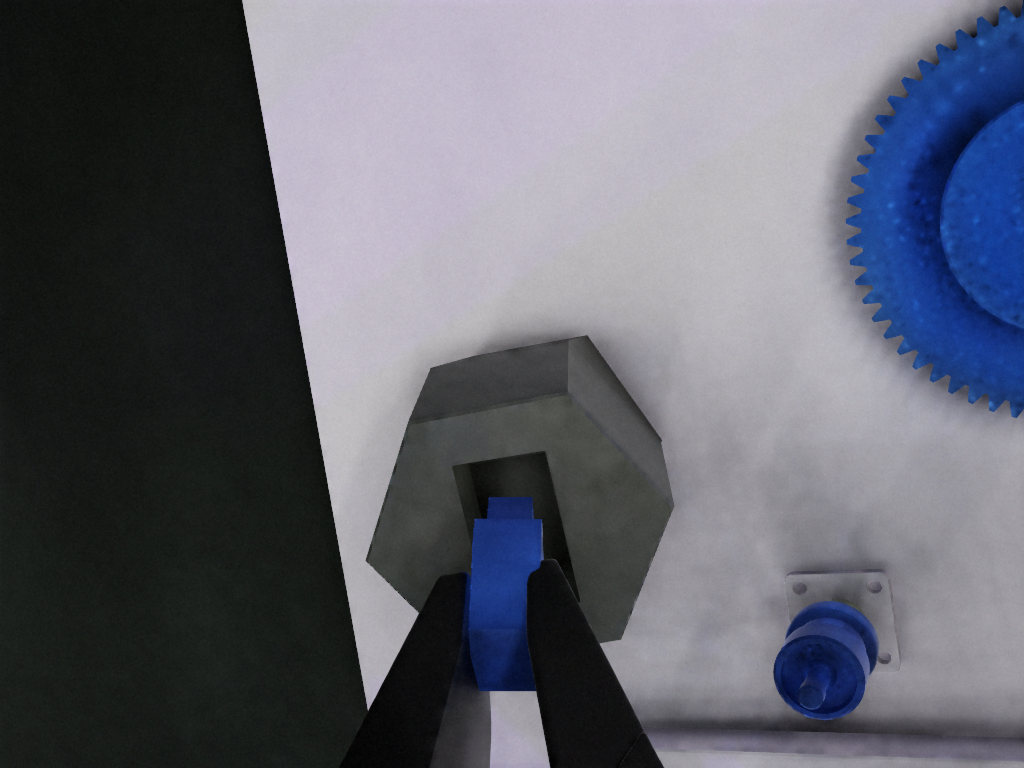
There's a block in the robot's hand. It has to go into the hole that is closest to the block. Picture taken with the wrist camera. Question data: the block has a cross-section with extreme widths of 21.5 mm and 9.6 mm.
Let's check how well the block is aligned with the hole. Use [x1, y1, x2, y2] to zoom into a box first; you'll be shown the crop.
[360, 330, 730, 700]
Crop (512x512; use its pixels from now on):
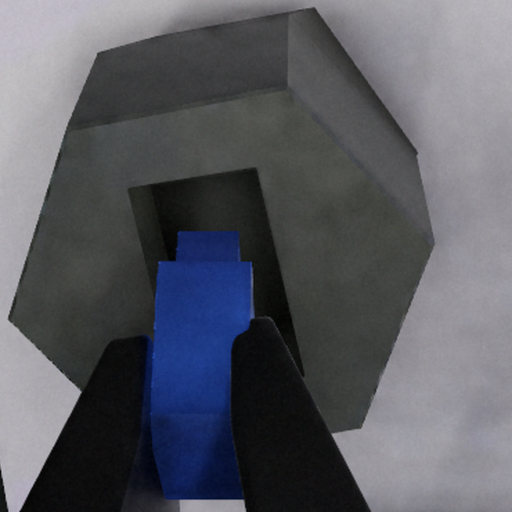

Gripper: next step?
Swing the block's tail end 6 degrees towards the camera, pivoting on its leading end. Turn it 10 degrees counterclockwise, as seen from its tail end. Then slide it straight in.

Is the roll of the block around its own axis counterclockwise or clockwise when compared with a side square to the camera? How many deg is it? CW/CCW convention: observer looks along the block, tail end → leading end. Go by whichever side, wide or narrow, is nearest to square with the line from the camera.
counterclockwise, 6 degrees

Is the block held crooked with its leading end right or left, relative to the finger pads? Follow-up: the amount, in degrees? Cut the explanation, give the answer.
0 degrees

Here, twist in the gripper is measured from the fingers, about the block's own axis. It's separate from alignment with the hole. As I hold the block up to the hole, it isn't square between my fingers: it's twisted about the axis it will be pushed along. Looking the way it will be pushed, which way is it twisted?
Clockwise
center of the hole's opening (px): [217, 284]
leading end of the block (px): [212, 305]
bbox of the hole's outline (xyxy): [126, 163, 305, 398]
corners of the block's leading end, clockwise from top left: [178, 231], [239, 229], [245, 377], [186, 378]
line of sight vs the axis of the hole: 25 degrees
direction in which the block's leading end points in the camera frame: [0.04, -0.40, 0.92]

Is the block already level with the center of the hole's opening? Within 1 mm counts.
no
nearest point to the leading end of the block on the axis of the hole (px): [213, 318]
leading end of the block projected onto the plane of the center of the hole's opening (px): [216, 271]
